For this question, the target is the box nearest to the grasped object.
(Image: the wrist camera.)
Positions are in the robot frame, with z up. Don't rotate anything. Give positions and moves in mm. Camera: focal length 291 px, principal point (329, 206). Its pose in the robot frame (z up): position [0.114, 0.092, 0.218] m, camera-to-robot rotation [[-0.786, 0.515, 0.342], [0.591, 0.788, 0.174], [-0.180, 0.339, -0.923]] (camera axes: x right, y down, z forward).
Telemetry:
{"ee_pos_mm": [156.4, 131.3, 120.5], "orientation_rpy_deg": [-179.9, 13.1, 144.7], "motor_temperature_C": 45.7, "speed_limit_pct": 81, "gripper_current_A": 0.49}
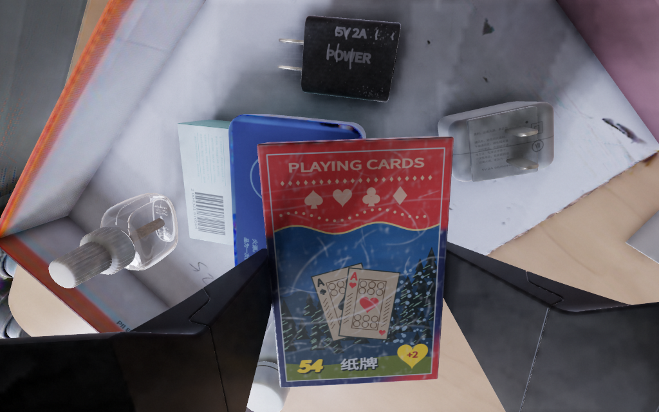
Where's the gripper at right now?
[156.4, 131.3, 120.5]
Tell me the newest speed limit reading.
81%
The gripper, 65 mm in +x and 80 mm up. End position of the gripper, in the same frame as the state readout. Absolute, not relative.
[221.4, 131.3, 200.5]
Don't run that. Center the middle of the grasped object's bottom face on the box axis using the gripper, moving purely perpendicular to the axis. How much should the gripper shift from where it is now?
[21.6, -21.8, 0.0]
